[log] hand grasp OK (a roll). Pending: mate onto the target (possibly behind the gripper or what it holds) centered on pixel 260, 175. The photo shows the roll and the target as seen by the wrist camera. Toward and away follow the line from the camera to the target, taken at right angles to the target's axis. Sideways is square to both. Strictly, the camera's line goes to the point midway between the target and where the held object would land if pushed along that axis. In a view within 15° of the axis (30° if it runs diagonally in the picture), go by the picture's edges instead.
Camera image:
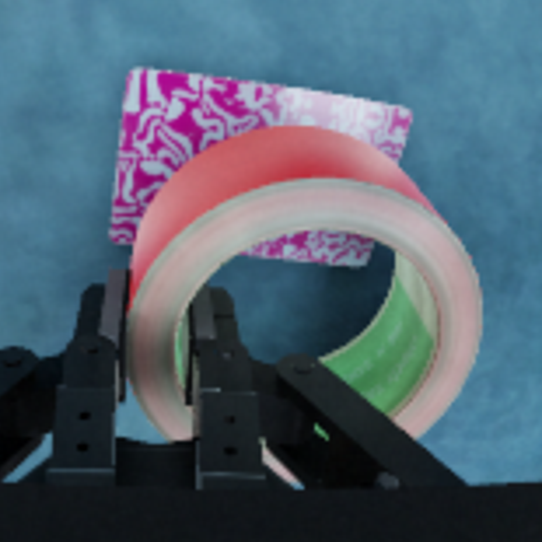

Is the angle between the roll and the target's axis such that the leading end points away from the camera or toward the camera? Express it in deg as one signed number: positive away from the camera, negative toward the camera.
5
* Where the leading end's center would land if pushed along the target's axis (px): (282, 262)
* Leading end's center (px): (286, 273)
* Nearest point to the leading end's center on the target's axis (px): (264, 184)
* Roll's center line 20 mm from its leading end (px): (296, 305)
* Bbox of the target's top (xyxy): [109, 69, 413, 266]

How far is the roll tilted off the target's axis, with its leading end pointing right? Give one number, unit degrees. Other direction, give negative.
1

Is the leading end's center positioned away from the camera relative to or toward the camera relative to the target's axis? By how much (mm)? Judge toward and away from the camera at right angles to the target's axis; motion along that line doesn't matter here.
Away, 33.1 mm

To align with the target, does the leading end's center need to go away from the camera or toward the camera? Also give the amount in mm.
Toward, 33.1 mm
